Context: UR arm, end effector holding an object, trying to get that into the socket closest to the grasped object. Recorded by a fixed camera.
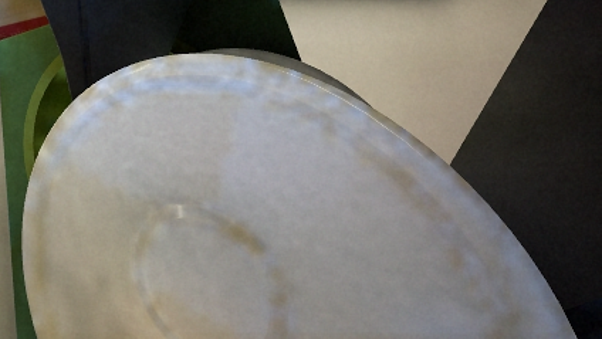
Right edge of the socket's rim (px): (241, 152)
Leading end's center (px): (237, 178)
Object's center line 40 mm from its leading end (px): (206, 259)
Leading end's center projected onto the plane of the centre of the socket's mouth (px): (237, 175)
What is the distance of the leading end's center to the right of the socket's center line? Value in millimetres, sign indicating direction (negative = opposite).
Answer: 24.8
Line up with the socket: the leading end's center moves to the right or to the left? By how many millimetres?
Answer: Left, 24.8 mm
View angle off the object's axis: 11 deg
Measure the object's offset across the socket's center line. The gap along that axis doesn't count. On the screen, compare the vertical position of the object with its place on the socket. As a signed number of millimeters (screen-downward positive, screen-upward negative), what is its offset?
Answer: +4.5 mm
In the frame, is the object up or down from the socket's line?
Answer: It's down from the line in the frame.
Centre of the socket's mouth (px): (119, 145)
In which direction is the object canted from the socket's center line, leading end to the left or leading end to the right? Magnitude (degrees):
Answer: Right, 1 deg
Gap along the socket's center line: 2.6 mm
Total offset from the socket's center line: 25.2 mm
